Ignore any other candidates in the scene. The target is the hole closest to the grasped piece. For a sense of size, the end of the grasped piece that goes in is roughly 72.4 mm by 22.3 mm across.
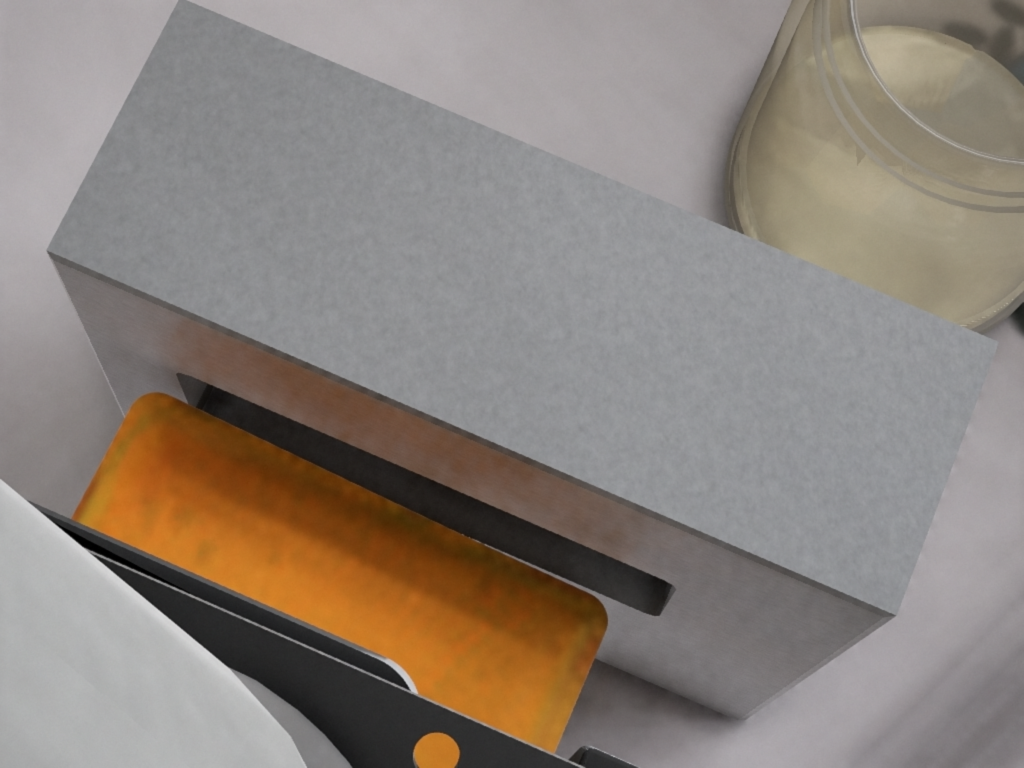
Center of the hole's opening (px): (424, 497)
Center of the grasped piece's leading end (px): (375, 513)
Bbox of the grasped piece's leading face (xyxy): [150, 381, 614, 637]
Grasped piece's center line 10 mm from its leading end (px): (344, 574)
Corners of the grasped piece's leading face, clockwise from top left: (150, 381), (614, 597), (586, 637), (152, 435)
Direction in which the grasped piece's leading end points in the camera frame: [0.39, -0.83, 0.39]
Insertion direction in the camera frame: [0.39, -0.88, 0.28]

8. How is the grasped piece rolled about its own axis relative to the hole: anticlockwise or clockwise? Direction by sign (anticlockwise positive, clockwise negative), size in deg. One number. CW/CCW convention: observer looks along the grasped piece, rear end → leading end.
-2.2

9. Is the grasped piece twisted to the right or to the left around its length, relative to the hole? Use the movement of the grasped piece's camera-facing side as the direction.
Right

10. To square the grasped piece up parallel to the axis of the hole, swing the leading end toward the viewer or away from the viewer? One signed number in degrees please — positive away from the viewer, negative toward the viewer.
-7.1

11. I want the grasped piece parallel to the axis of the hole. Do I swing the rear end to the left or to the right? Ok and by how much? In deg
1.5° right
